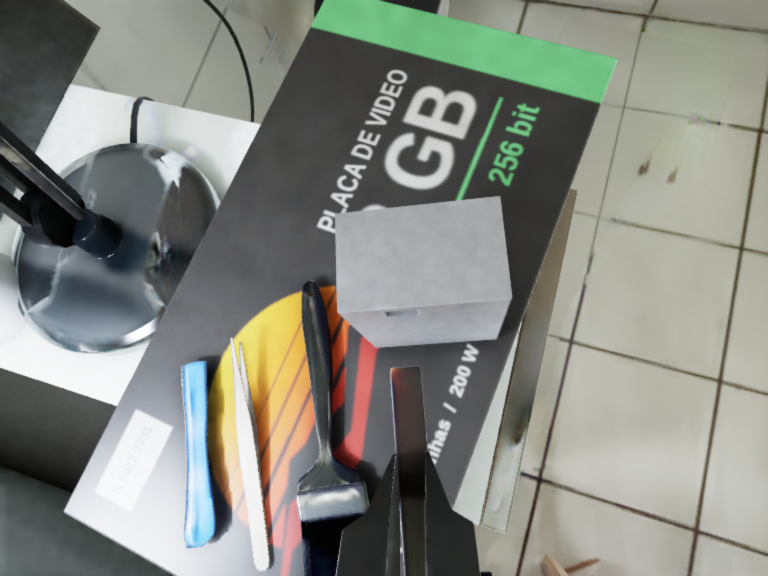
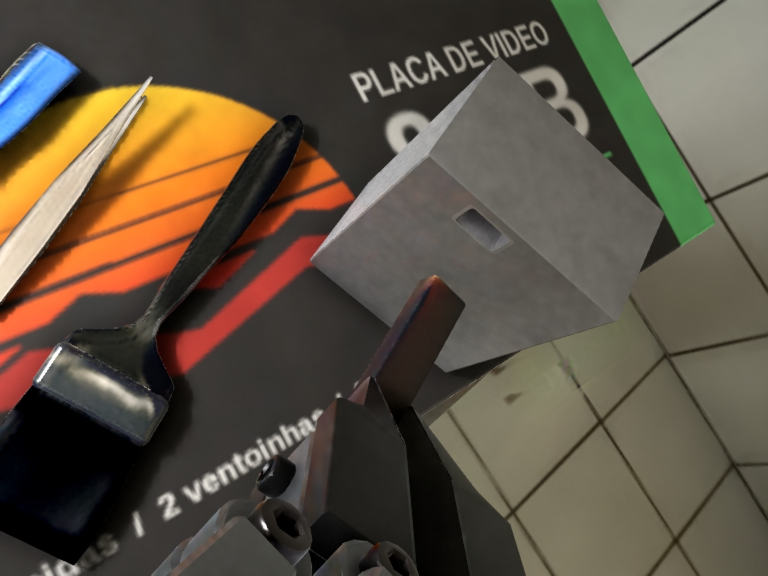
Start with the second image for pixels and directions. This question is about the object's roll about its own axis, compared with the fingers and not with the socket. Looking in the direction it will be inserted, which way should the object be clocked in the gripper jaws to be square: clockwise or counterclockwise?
Counterclockwise
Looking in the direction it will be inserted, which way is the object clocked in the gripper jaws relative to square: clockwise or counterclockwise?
Clockwise
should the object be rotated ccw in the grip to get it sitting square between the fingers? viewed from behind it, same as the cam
yes
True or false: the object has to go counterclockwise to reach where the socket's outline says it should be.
True.
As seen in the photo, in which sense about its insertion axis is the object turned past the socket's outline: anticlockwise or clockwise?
clockwise
